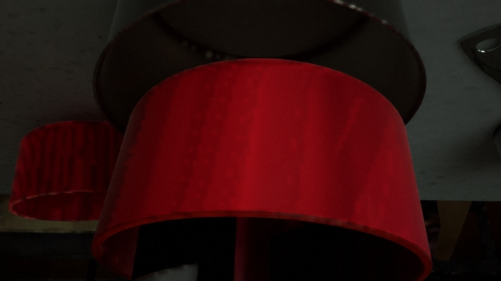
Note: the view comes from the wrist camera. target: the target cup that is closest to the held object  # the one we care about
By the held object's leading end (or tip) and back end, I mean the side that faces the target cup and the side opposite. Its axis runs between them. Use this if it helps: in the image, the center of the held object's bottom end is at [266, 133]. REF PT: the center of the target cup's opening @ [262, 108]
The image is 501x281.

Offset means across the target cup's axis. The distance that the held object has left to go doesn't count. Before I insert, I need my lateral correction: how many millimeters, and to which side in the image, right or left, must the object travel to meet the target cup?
1 mm, left
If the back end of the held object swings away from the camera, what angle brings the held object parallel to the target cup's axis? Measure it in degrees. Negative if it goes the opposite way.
2
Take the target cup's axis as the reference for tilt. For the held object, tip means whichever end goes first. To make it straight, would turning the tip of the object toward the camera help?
Yes
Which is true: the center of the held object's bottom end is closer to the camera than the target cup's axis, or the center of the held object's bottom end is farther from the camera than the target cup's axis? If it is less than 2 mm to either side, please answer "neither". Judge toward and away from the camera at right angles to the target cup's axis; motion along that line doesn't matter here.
neither
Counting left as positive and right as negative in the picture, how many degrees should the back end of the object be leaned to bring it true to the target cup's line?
-3°
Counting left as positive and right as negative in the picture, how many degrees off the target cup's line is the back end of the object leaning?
3°
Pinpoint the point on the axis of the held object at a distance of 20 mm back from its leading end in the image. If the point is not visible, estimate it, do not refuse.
[262, 205]
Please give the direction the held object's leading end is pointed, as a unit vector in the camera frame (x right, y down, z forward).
[0.06, -0.88, 0.47]
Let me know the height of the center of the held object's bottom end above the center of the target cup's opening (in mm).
8
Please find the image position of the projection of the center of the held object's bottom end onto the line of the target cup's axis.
[262, 133]
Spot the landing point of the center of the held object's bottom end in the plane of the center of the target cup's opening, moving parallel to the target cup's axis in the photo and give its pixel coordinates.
[265, 107]
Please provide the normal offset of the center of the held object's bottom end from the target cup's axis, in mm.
1
